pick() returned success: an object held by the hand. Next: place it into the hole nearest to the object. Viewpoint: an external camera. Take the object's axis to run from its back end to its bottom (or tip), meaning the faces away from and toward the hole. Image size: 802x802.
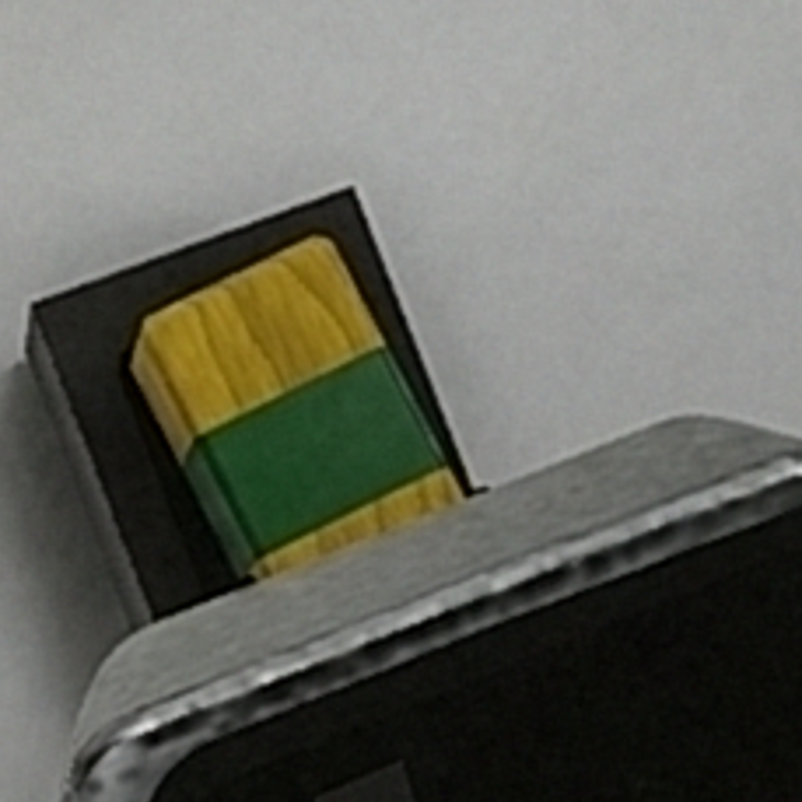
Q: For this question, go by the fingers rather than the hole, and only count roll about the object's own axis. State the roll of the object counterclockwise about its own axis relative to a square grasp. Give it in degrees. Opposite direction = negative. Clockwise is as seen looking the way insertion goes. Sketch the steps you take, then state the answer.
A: Across its bottom, its midline runs from [216, 312] to [391, 652]
Square in the fingers, that would run from [235, 304] to [372, 660]
So it's rolled about 6° counterclockwise
Answer: 6
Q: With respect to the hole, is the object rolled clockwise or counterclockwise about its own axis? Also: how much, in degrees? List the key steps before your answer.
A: Across its bottom, its midline runs from [216, 312] to [391, 652]
Matched to the hole, that would run from [234, 304] to [373, 660]
So it's rolled about 6° counterclockwise
Answer: Counterclockwise, 6 deg
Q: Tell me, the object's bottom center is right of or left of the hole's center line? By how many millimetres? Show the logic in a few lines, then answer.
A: Bottom at [303, 481], hole at [280, 498]
Gap along the axis ≈ 1.2 mm
Pushed straight in, it lands at [302, 483]
Its miss has a component of 22.3 px right
Scale that way ≈ 8.32 px/mm
Offset = 22.3 / 8.32 = 2.7 mm
Answer: Right, 2.7 mm
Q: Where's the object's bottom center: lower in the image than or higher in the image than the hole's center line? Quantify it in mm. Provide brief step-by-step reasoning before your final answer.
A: Bottom at [303, 481], hole at [280, 498]
Gap along the axis ≈ 1.2 mm
Pushed straight in, it lands at [302, 483]
Its miss has a component of 15.1 px up in the image
Scale that way ≈ 8.24 px/mm
Offset = 15.1 / 8.24 = 1.8 mm
Answer: Higher, 1.8 mm
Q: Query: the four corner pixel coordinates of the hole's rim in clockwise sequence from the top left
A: [110, 355], [310, 281], [451, 642], [250, 718]
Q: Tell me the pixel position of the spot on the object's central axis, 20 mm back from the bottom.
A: [320, 453]
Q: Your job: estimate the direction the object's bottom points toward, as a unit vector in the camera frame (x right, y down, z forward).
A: [-0.08, 0.13, 0.99]
